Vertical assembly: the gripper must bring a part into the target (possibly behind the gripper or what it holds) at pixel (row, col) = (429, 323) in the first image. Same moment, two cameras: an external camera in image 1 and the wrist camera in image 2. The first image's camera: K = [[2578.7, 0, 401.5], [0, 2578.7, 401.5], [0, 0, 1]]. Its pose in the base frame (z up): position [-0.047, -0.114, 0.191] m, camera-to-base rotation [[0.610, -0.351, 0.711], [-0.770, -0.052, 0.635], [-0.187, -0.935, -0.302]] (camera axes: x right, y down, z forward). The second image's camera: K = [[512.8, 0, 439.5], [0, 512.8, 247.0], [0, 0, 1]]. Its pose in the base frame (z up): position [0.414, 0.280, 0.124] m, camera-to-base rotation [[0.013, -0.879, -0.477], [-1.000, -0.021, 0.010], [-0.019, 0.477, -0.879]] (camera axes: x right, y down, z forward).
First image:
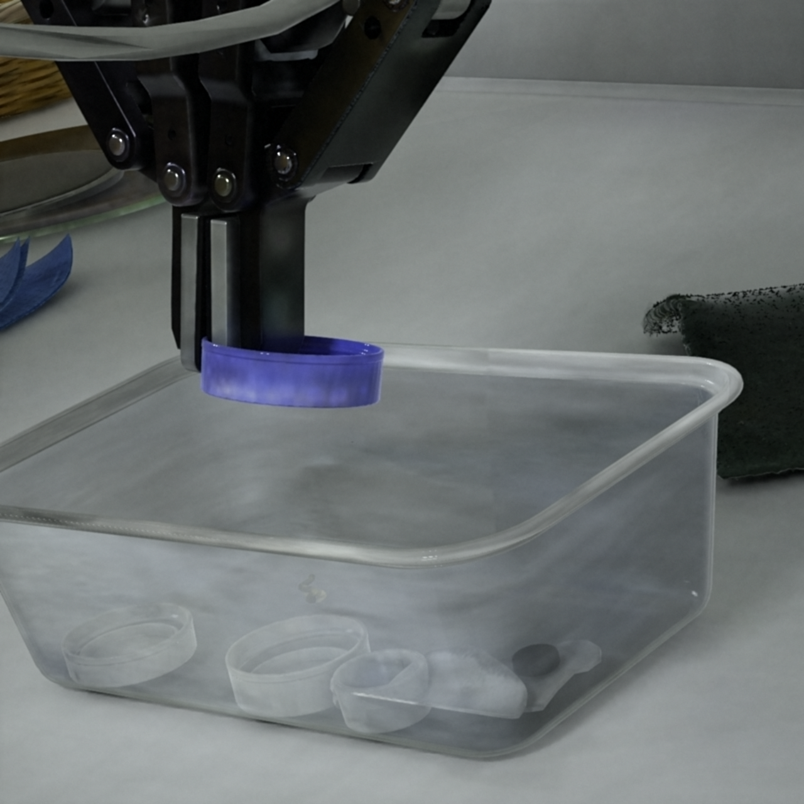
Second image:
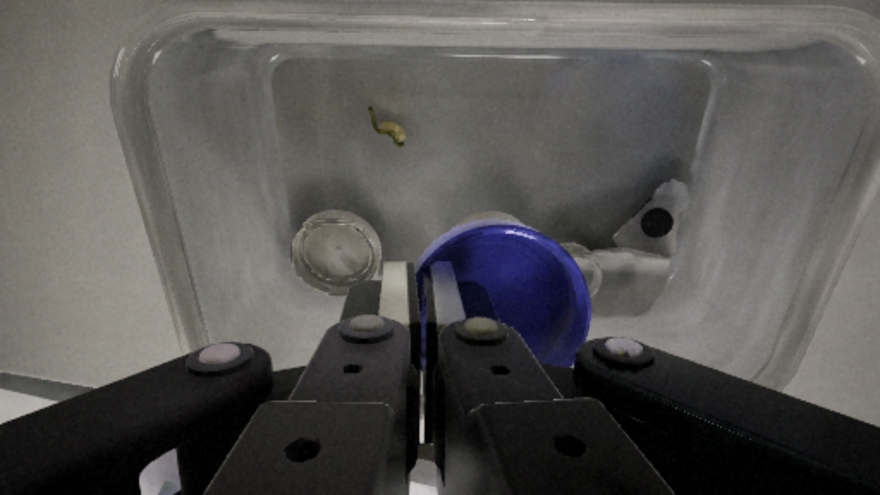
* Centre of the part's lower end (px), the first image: [290, 395]
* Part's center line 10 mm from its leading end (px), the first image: [293, 350]
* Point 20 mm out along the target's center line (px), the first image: [305, 346]
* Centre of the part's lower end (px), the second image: [489, 302]
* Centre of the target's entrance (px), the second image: [495, 257]
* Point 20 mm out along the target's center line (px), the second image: [503, 304]
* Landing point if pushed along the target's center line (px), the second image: [487, 278]
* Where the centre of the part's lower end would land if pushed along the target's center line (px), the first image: [299, 439]
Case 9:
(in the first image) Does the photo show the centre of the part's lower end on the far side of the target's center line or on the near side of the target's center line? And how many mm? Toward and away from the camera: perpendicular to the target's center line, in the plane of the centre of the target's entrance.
3.1 mm to the near side
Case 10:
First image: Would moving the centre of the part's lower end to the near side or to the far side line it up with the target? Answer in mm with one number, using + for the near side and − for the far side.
-3.1
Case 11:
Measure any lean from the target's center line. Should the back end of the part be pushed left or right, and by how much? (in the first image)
Left, 15°
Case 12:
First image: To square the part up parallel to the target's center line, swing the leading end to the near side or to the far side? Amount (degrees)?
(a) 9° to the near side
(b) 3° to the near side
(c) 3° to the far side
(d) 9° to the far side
d
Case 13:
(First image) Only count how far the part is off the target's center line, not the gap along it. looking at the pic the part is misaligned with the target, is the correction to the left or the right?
to the right
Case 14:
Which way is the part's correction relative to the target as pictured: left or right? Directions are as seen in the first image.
Right
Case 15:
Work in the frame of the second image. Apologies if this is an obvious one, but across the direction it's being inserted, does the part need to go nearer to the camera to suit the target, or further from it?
nearer
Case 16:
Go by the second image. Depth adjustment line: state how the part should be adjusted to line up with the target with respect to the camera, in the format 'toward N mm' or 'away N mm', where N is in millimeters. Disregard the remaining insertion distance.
toward 5.7 mm
